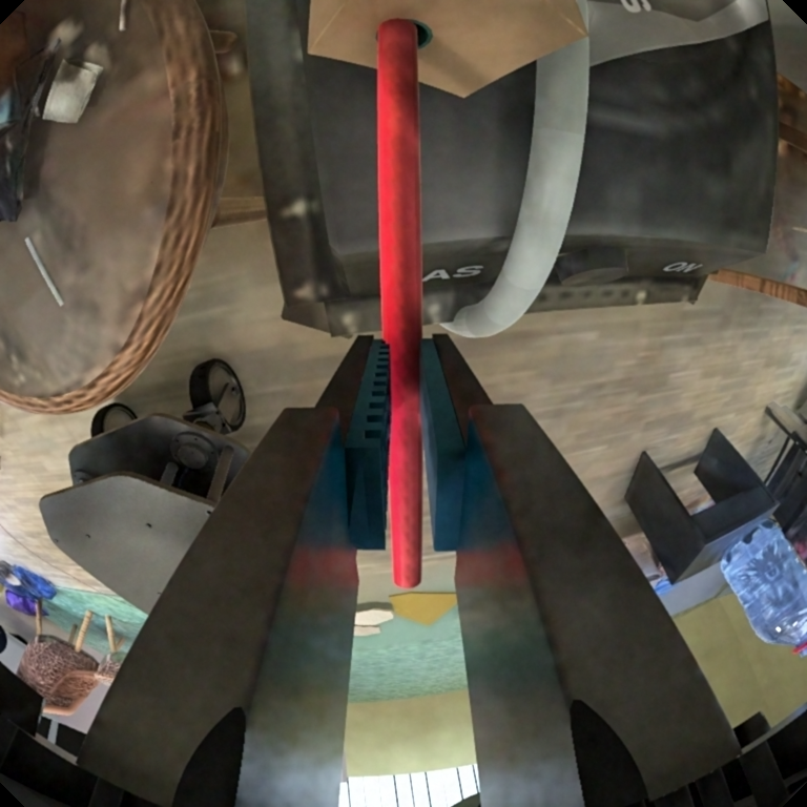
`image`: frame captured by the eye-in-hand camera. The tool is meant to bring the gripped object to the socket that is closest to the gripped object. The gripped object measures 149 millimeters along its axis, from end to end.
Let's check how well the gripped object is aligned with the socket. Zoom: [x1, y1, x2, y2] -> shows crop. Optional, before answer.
[330, 0, 480, 150]
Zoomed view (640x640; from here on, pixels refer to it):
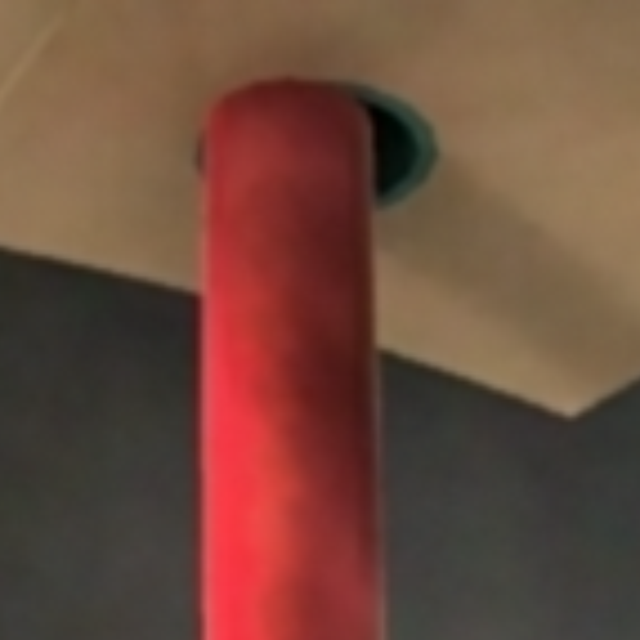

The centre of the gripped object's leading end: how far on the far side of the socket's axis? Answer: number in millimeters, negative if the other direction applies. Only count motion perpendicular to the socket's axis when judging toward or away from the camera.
-4

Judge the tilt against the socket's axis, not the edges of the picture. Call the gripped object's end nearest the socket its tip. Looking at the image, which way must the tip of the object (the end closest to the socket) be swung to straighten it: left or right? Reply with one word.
left

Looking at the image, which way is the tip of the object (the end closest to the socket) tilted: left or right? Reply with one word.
right

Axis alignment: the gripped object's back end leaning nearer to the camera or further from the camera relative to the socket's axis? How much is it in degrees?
further, 1°

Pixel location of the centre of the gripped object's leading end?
(287, 126)

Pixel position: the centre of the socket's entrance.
(316, 154)

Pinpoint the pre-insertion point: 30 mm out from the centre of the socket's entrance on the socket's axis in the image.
(345, 516)

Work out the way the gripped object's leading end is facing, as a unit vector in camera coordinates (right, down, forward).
[-0.02, -0.97, -0.24]

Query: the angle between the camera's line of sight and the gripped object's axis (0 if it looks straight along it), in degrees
48°

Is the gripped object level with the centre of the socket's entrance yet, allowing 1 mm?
yes

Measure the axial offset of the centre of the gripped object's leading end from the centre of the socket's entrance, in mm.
1 mm

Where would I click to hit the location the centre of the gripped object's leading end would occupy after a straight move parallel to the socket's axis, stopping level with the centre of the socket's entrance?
(287, 121)
